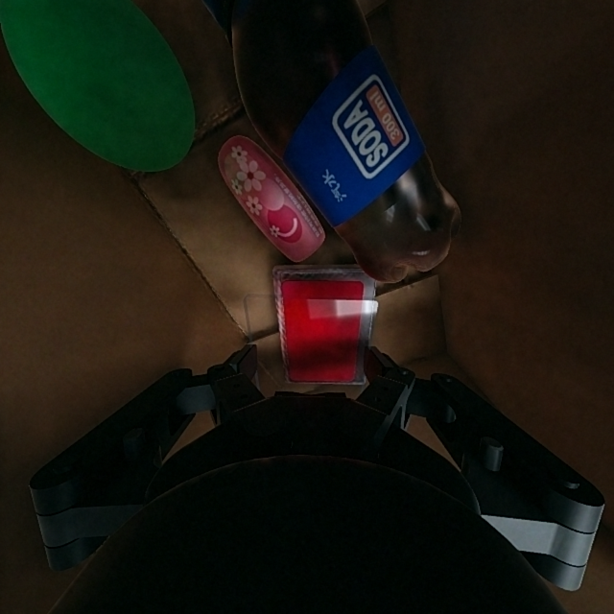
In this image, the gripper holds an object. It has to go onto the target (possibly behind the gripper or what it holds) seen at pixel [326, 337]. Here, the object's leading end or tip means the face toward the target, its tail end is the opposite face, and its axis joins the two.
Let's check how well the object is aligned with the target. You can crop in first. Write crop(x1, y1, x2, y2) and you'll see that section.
crop(220, 210, 470, 460)
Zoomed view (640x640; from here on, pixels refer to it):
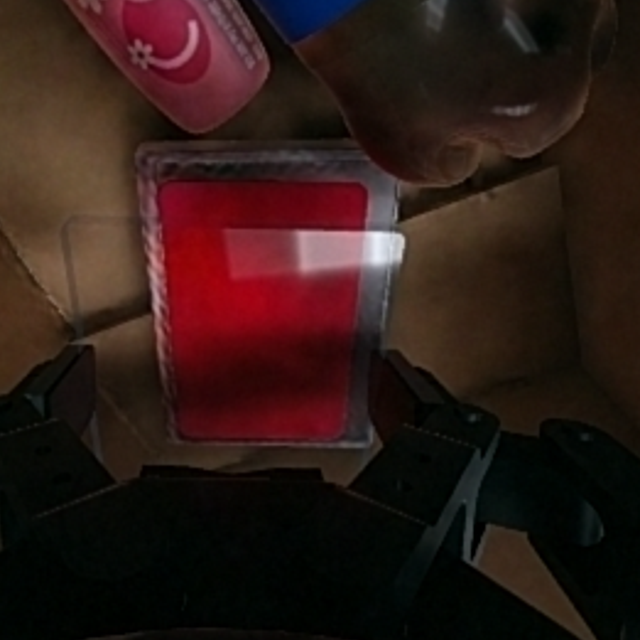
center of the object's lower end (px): (234, 411)
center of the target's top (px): (272, 326)
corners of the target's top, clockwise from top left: (145, 164), (409, 159), (366, 445), (175, 444)
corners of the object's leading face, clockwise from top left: (65, 215), (412, 220), (347, 544), (114, 537)
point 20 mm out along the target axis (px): (276, 363)
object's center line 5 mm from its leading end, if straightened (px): (234, 424)
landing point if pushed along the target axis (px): (235, 340)
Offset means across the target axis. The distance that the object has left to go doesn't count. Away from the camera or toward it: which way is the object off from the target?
away
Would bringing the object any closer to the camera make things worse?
No
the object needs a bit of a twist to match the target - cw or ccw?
ccw
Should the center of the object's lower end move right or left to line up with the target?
right
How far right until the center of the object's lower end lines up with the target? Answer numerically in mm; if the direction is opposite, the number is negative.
13.7
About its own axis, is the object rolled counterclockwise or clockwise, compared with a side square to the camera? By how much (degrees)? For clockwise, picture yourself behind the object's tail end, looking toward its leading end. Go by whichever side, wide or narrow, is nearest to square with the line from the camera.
clockwise, 1°
